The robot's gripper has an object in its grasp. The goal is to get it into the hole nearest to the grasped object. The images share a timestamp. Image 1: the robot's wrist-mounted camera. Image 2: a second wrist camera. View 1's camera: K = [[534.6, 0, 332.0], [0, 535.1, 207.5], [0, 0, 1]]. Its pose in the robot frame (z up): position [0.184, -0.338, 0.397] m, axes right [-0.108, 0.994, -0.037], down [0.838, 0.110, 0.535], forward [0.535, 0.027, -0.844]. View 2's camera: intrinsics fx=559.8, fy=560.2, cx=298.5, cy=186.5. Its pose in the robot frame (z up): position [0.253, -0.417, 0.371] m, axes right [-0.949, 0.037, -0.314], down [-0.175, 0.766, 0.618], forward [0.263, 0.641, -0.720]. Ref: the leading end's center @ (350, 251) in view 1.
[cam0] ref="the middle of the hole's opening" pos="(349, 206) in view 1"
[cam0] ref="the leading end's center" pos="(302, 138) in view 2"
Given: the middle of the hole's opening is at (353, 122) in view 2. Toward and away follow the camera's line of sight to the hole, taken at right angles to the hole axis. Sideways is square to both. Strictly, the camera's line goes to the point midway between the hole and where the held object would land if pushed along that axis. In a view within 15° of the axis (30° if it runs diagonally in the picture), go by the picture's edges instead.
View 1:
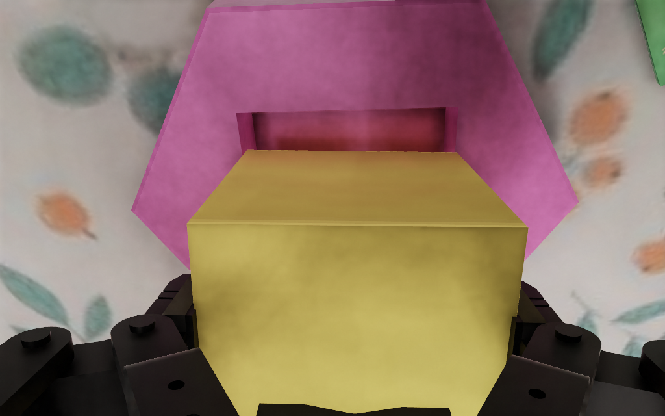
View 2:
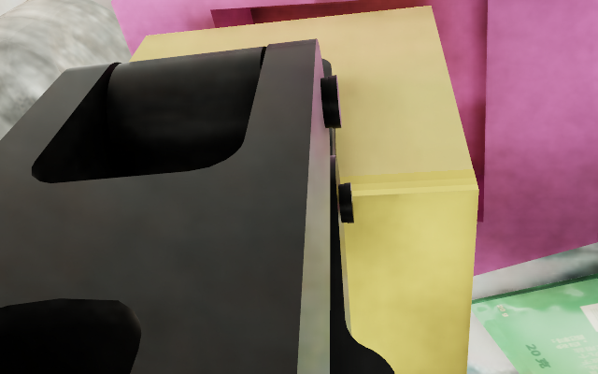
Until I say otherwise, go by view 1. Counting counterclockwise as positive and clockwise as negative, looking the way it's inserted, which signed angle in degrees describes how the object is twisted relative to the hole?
-2.4°
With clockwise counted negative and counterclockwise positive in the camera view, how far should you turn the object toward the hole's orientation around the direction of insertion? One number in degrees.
+2.4°
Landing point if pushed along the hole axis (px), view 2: (312, 121)
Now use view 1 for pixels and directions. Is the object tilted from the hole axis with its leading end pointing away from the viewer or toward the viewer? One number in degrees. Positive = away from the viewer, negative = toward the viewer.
13.7
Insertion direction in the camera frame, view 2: [0.31, -0.62, 0.72]
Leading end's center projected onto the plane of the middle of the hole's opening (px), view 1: (350, 236)
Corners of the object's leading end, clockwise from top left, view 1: (246, 149), (459, 152), (443, 342), (255, 338)
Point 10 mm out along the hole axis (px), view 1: (349, 222)
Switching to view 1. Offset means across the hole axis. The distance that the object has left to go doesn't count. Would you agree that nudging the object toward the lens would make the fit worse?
No
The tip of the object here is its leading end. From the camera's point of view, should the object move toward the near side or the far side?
Toward the near side.
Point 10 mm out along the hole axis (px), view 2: (344, 141)
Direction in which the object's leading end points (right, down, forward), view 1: [0.03, -0.32, 0.95]
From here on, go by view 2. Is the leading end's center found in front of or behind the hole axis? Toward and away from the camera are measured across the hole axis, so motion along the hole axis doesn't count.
Behind
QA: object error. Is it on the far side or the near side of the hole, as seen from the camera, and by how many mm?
Far side, 6.6 mm
